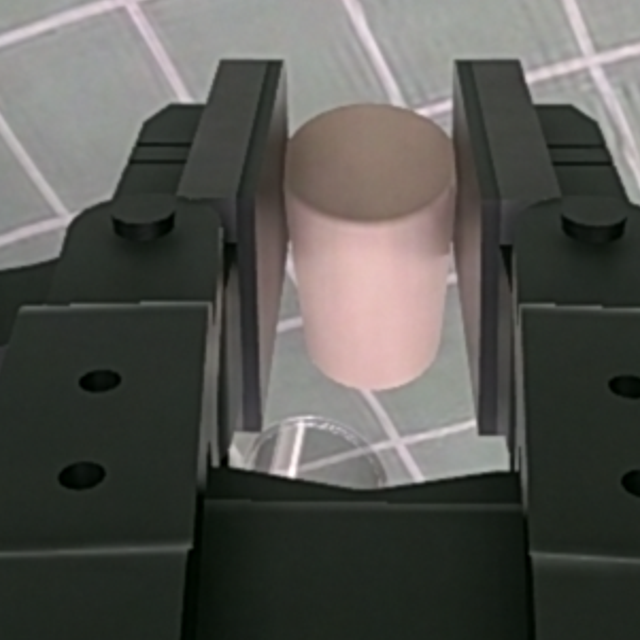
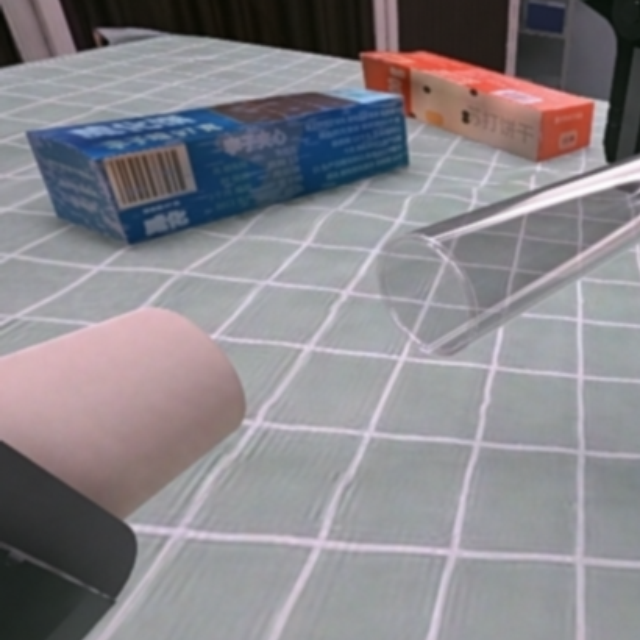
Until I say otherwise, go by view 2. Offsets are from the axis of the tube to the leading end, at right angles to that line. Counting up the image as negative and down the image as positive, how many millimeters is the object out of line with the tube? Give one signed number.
-3 mm
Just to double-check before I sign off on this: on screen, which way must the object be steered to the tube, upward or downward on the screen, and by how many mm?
Downward, 3 mm
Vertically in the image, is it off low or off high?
High
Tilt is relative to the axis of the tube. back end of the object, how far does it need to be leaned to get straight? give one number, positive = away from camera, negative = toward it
+9°
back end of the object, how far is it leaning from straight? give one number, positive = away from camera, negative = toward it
-9°
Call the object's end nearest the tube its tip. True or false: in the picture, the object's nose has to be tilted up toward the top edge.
False
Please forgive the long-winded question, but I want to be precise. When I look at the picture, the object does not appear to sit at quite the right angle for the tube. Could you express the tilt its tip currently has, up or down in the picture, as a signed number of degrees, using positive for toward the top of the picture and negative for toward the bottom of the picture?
+7°
